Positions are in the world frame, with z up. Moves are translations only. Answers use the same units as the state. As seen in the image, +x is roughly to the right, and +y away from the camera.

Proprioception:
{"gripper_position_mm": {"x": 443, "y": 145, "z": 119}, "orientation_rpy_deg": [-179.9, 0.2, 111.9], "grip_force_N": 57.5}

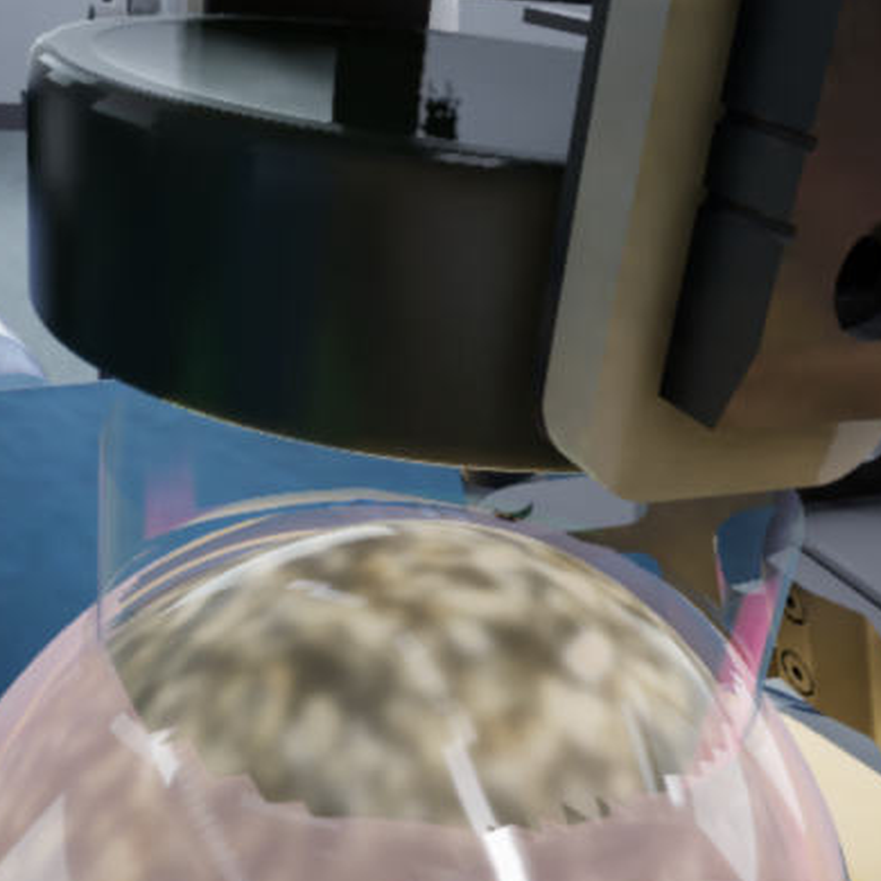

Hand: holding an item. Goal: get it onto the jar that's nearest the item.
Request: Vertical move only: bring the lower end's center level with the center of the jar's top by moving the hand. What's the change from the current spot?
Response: {"x": 0, "y": 0, "z": -23}
